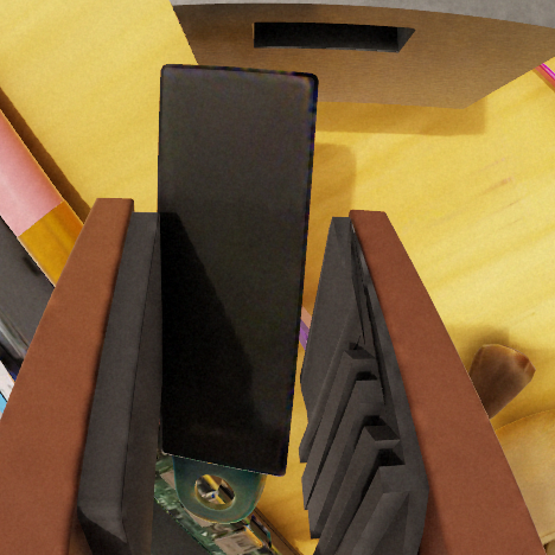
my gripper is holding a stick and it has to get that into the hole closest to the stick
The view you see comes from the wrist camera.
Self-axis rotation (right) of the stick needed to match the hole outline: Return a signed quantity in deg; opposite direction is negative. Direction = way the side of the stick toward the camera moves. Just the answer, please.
4

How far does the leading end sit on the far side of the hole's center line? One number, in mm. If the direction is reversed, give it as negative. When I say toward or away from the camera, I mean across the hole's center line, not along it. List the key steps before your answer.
Leading end at (243, 67), hole at (331, 37)
Gap along the axis ≈ 4.3 mm
Pushed straight in, it lands at (243, 34)
Its miss has a component of 2.5 px to the near side
Scale that way ≈ 2.68 px/mm
Offset = 2.5 / 2.68 = 0.9 mm
Answer: -0.9

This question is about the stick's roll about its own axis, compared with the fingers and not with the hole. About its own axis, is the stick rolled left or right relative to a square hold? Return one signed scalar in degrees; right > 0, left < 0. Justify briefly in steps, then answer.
Across its leading end, its midline runs from (169, 64) to (318, 73)
Square in the fingers, that would run from (167, 64) to (317, 73)
So it's rolled about 10° left
Answer: -10

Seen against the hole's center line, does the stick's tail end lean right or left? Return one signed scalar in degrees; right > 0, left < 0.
-4

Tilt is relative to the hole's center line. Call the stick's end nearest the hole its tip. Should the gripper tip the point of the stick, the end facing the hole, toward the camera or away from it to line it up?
Away from it

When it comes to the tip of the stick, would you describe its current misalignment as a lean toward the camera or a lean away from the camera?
Toward

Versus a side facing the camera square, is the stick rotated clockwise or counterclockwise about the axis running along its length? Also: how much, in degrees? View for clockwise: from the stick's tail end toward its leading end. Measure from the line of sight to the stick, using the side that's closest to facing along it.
counterclockwise, 7°

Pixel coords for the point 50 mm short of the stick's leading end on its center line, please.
(222, 428)

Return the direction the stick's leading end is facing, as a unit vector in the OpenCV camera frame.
[0.07, -0.93, -0.35]

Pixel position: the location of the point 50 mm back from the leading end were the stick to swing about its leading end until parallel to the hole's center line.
(241, 472)
